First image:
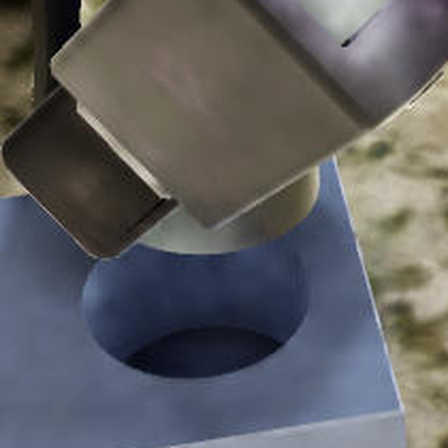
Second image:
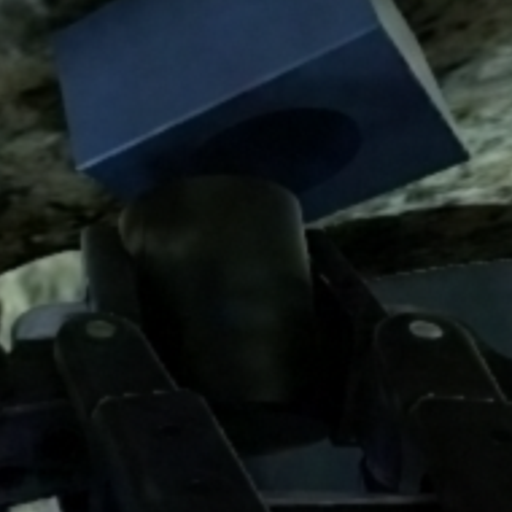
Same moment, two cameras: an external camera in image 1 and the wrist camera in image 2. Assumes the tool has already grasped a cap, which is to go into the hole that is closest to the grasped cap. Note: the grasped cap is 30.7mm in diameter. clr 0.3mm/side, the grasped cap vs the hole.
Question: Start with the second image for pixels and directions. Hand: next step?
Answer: Tilt the cap's tail end 8 deg right, pivoting on its leading end. Move the cap 13.1 mm right. Then push it straight in.
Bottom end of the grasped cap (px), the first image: (207, 187)
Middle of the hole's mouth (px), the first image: (196, 294)
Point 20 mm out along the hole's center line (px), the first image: (183, 186)
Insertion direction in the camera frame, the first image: [0.06, 0.68, 0.73]
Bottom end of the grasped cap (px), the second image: (208, 218)
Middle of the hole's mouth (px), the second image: (271, 160)
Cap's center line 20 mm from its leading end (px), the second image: (219, 328)
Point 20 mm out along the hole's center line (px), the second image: (304, 263)
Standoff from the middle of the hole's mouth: 7.7 mm
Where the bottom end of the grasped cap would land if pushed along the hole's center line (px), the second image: (198, 180)
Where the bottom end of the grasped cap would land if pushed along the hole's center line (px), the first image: (211, 228)
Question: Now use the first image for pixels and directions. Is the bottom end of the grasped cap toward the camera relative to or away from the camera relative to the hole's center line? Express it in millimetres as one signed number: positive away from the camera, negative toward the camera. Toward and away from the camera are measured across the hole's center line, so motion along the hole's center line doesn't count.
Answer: 12.7
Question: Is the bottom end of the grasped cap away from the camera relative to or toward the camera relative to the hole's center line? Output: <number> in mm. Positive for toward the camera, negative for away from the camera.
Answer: -12.7
